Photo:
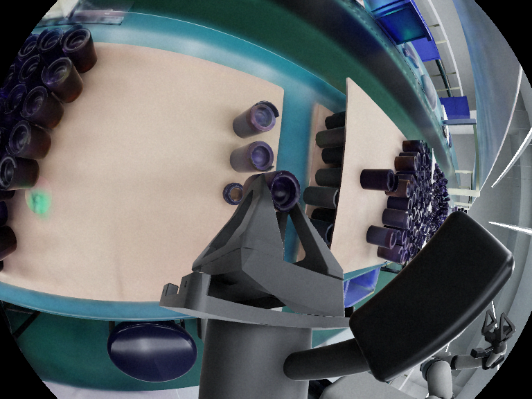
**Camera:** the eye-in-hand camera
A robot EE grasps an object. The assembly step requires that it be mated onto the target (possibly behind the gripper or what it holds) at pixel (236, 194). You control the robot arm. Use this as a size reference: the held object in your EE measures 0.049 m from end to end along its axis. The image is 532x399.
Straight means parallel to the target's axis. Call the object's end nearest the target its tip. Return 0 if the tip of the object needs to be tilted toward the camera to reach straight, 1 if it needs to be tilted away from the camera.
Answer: 0
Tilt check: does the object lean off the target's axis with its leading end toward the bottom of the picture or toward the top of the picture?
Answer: Down
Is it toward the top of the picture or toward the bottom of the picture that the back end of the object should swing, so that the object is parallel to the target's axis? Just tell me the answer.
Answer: Down
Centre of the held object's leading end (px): (257, 191)
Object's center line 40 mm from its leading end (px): (281, 191)
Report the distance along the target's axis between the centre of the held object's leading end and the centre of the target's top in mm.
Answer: Hard to tell from this far: probably 24 to 46 mm. A closer look would settle it.
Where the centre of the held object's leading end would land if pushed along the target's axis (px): (238, 189)
